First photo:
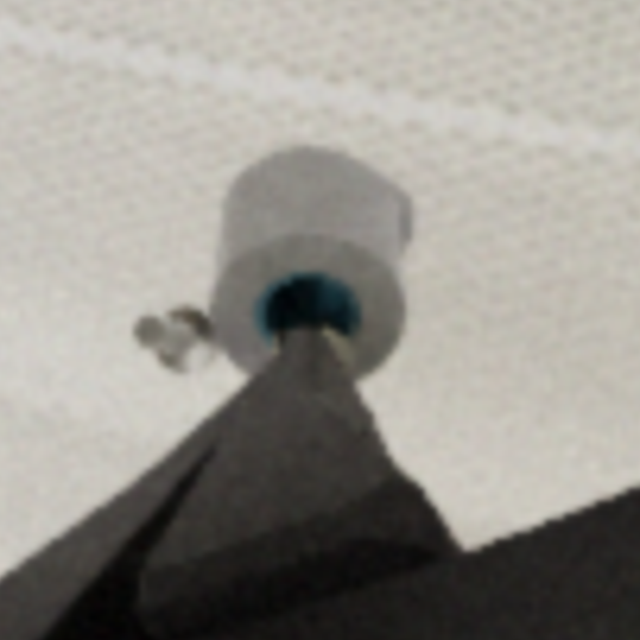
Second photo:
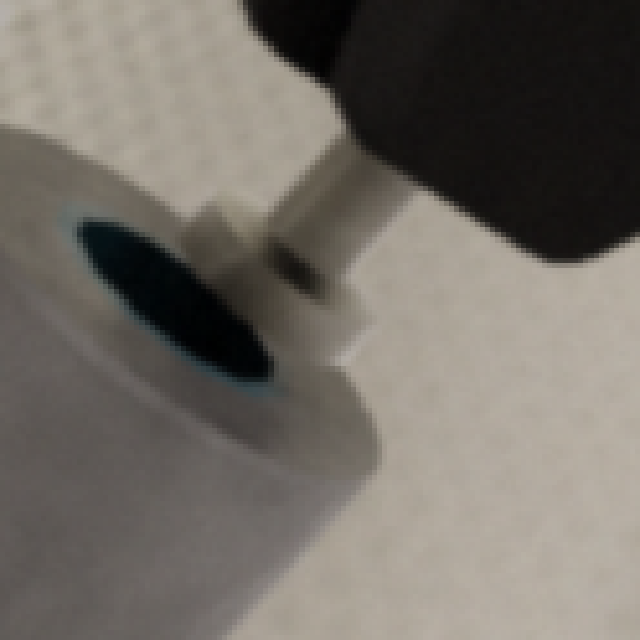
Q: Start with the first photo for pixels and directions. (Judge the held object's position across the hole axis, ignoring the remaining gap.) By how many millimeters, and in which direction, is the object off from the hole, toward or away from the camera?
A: 2.7 mm away from the camera
